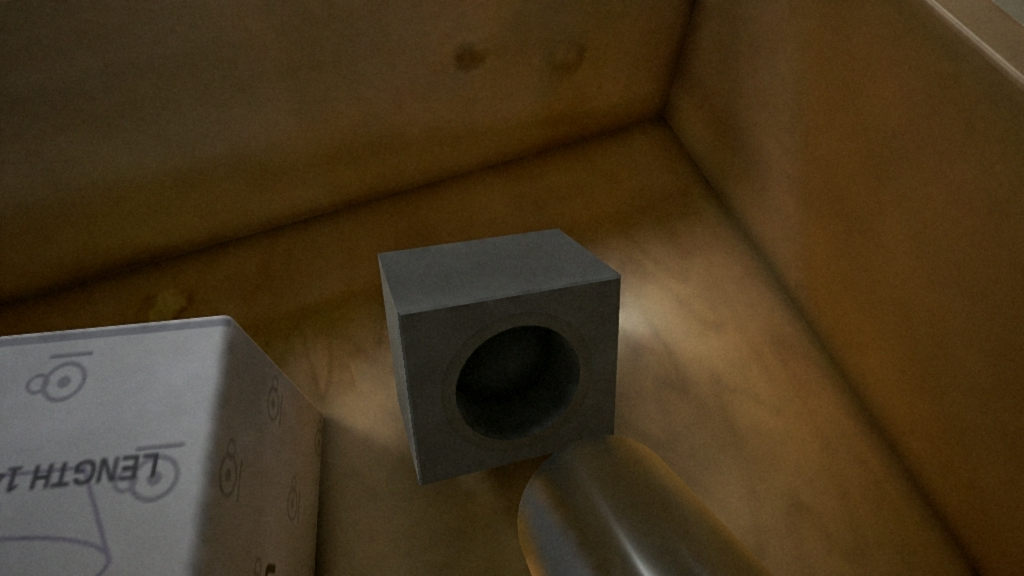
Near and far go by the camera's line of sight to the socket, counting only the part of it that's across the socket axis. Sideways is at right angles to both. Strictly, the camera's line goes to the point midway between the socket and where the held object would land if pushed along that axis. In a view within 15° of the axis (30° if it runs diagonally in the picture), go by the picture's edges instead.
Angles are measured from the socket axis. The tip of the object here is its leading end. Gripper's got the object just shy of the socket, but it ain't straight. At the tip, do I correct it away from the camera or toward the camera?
Toward
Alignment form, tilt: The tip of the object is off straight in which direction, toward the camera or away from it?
The tip is off straight by 12° away from the camera.
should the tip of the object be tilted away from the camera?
no
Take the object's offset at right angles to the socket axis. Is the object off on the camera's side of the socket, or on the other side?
the other side
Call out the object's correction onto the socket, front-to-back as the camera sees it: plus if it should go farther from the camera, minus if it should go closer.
-4 mm
